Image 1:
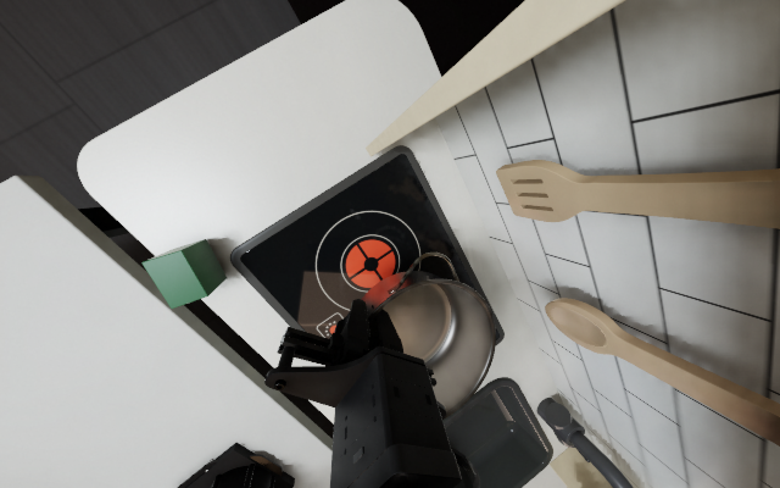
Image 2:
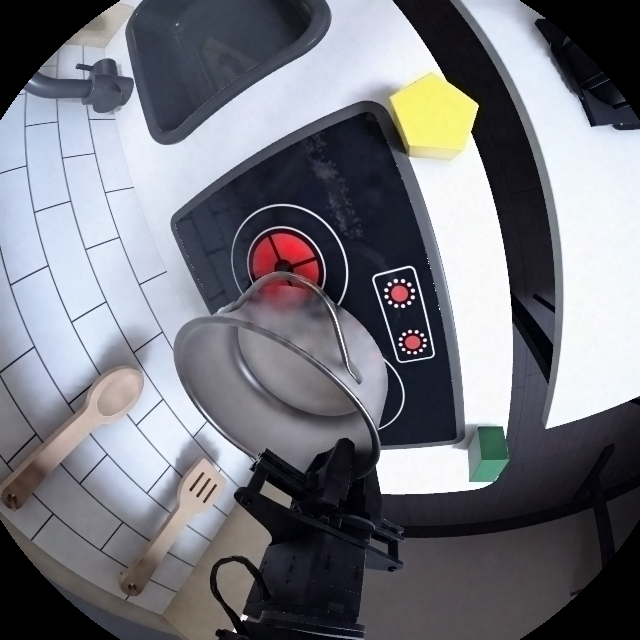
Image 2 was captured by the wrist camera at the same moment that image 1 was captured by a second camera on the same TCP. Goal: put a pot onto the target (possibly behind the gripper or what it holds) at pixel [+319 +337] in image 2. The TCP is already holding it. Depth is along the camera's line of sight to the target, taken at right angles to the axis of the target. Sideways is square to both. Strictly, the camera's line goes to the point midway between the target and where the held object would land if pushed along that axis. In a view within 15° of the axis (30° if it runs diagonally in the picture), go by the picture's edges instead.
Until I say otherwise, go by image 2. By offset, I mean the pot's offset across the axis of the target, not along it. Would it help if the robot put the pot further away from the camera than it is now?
Yes
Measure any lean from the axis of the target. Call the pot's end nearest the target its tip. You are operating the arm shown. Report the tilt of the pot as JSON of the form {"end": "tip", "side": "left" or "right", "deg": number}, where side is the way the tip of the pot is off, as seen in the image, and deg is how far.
{"end": "tip", "side": "right", "deg": 2}
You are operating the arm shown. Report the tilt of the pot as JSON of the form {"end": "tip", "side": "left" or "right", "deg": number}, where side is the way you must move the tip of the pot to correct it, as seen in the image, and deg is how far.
{"end": "tip", "side": "left", "deg": 2}
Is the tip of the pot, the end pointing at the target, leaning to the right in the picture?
Yes
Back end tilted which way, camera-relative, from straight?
Away from the camera.
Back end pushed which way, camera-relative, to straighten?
Toward the camera.
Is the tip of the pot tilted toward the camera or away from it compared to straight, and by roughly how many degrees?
Toward the camera, 5°
